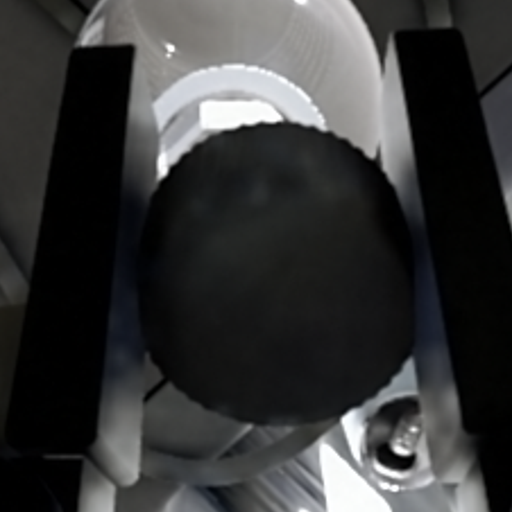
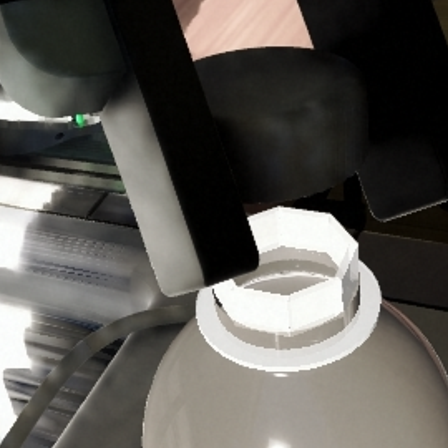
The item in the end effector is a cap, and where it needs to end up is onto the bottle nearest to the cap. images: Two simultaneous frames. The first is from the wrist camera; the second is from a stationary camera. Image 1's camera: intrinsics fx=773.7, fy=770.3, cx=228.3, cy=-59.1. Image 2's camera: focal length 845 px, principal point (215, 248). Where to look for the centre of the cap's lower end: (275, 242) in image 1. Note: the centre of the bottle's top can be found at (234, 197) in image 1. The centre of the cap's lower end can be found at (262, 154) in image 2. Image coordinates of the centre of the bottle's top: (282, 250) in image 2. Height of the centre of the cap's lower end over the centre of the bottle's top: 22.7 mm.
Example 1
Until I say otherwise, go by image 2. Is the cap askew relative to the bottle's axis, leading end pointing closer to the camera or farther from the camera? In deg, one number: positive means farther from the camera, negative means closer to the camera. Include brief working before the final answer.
If it were straight, the cap would be seen about 57° from end-on
It's seen about 64° from end-on
Its tail end leans 64 - 57 = 7° farther from the camera, so its leading end points closer to the camera
=> -7
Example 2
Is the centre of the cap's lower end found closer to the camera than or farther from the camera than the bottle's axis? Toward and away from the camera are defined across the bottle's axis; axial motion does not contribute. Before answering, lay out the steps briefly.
Image 2: leading end at (262, 154), bottle at (282, 250)
Image 1: leading end at (275, 242), bottle at (234, 197)
Let g be the gap along the axis, d the offset away from image 2's camera, and s the offset to the right in image 2
s ≈ -1.4 mm
In image 2 it looks 13.9 mm out along the axis: 0.78 g + 0.63 d = 13.9
In image 1 it looks 4.0 mm across the axis (right is positive): -0.48 d - 0.88 s = 4.0
Solving: g = 22.5 mm, d = -5.8 mm
=> Closer
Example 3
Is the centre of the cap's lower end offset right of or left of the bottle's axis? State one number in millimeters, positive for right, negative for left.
-1.4
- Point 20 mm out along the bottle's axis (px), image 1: (242, 270)
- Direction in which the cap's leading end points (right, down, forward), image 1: [0.03, -0.20, 0.98]
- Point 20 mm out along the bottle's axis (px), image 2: (272, 148)
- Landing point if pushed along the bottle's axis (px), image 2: (276, 274)
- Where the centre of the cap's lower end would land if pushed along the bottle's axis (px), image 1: (260, 164)
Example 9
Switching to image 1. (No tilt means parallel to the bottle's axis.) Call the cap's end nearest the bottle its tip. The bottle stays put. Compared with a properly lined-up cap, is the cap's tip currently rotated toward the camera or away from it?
The tip is rotated 5° toward the camera.
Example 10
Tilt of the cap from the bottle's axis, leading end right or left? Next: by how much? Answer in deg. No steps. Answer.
Right, 5 deg
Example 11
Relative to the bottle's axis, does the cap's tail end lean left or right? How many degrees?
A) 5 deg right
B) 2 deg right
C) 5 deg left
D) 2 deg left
C
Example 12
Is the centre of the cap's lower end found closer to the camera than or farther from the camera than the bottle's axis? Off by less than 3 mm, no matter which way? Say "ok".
Closer
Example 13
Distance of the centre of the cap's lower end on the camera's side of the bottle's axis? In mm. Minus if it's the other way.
4.2
